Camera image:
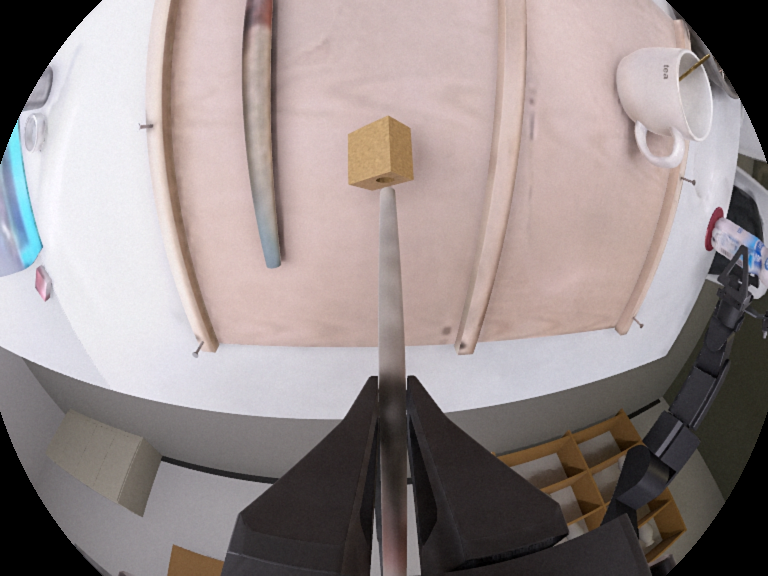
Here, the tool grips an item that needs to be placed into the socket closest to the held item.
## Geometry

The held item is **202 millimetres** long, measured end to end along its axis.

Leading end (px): [387, 192]
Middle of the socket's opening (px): [385, 180]
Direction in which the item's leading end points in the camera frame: [-0.02, -0.93, 0.36]
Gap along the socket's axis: 0.67 cm
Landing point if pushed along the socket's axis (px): [387, 180]

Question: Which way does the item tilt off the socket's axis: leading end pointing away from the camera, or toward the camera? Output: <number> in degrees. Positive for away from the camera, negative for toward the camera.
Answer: 26

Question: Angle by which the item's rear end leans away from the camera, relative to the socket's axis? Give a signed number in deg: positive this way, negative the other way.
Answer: -26
